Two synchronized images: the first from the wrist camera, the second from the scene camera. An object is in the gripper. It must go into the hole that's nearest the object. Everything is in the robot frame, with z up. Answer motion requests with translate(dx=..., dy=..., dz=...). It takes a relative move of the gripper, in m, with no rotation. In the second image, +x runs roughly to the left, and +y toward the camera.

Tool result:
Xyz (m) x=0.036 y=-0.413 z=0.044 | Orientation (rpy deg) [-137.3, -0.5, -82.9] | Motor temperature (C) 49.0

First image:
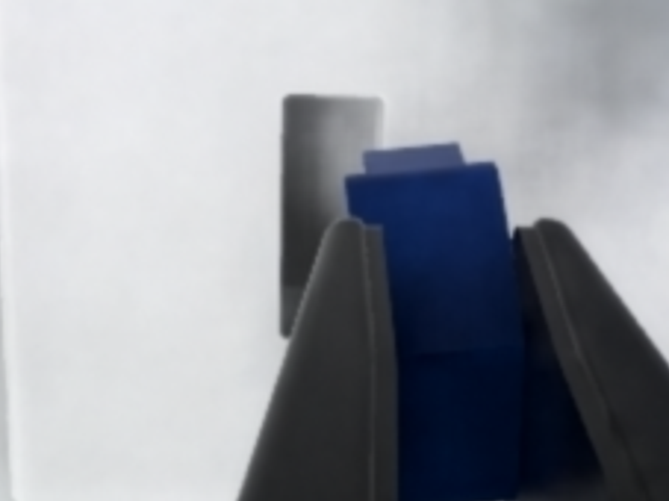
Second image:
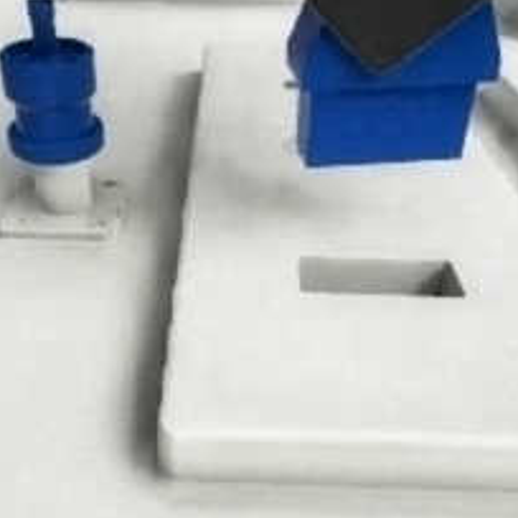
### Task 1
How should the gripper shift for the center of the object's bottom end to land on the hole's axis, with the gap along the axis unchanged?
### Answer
translate(dx=-0.002, dy=0.006, dz=0.000)

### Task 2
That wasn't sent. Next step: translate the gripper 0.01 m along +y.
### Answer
translate(dx=0.000, dy=0.010, dz=0.000)

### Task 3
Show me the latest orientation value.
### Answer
[-137.3, -0.5, -82.9]
